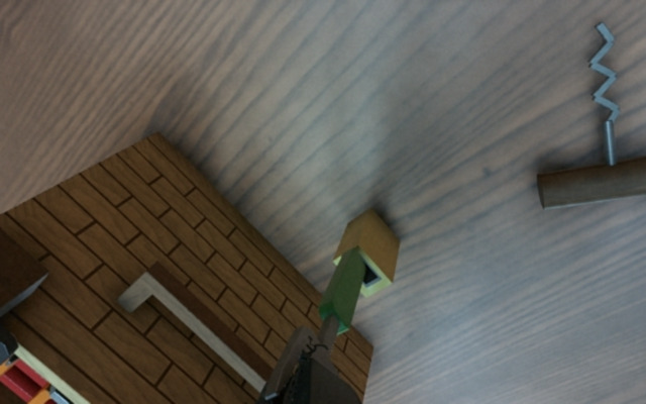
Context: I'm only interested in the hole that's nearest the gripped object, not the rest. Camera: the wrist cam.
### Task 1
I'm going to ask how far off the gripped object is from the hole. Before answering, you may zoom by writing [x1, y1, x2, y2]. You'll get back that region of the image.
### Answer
[290, 210, 440, 360]
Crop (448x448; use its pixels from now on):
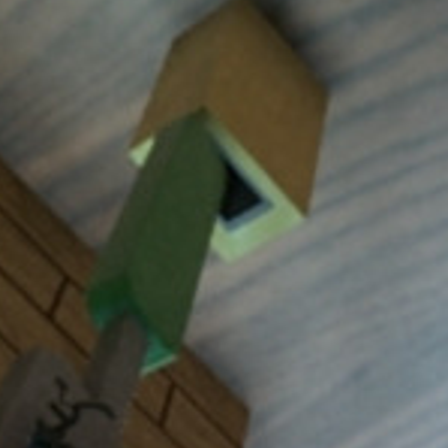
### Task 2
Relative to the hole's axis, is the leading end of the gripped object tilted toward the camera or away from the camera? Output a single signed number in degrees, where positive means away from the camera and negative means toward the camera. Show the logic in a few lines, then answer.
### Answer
Leading end at x=195, y=147
50 mm back along its center line: x=144, y=287
If it were straight, that would be at x=123, y=367
The difference has a component of 74.1 px toward the camera
At about 6.21 px/mm, that's 74.1 / 6.21 = 11.9 mm
Its rear end leans asin(11.9 / 50) = 14° that way, so its leading end points away from the camera
Answer: +14
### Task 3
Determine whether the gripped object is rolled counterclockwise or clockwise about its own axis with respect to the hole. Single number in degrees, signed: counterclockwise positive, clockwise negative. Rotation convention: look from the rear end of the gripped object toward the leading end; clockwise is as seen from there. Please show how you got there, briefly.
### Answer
Across its leading end, its midline runs from x=179, y=120 to x=211, y=174
Matched to the hole, that would run from x=175, y=122 to x=215, y=172
So it's rolled about 8° clockwise
Answer: -8
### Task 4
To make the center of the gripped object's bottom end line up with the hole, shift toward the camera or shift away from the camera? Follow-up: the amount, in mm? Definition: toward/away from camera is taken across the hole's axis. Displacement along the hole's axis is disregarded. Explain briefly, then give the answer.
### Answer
Leading end at x=195, y=147, hole at x=218, y=182
Gap along the axis ≈ 5.5 mm
Pushed straight in, it lands at x=201, y=129
Its miss has a component of 45.3 px toward the camera
Scale that way ≈ 5.13 px/mm
Offset = 45.3 / 5.13 = 8.8 mm
Answer: Away, 8.8 mm
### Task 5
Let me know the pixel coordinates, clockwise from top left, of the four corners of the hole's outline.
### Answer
x=172, y=162, x=209, y=139, x=264, y=201, x=226, y=223
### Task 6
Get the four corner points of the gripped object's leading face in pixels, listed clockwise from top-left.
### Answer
x=163, y=129, x=195, y=112, x=228, y=166, x=195, y=183
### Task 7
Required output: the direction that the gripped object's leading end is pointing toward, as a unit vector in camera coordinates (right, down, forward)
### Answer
[0.19, -0.21, 0.96]
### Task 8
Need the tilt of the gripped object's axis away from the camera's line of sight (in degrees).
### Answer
21°
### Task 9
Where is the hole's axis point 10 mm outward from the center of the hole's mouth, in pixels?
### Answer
x=207, y=218
